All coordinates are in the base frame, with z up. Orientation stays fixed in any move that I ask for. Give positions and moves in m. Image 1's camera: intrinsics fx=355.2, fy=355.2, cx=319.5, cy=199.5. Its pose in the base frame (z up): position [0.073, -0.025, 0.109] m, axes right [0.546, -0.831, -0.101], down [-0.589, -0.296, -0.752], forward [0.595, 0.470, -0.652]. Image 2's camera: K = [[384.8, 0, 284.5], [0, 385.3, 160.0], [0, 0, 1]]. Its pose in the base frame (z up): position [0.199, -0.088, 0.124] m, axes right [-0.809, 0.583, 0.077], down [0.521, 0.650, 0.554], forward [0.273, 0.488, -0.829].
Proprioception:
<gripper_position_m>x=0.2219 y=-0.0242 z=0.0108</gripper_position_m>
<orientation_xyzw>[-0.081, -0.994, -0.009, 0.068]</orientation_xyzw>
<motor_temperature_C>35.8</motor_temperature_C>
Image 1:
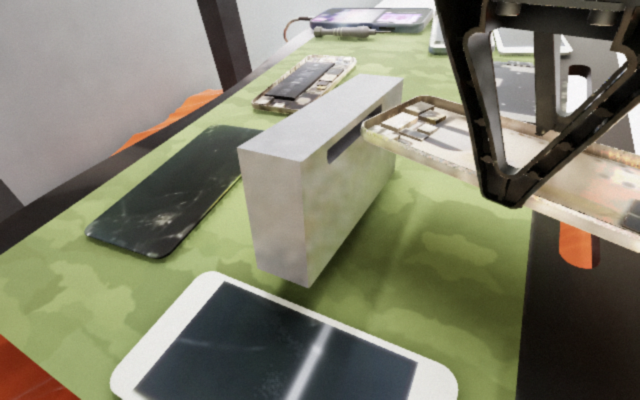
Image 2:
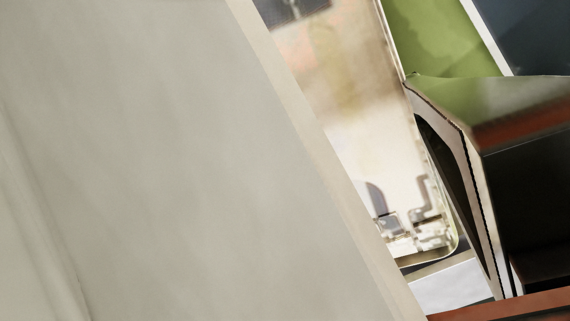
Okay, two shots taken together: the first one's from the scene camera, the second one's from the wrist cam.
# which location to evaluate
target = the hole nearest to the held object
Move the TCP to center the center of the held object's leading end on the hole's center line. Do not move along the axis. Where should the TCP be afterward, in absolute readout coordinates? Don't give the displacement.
x=0.1945 y=-0.0269 z=0.0139
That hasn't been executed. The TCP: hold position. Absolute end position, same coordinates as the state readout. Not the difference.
x=0.2219 y=-0.0242 z=0.0108
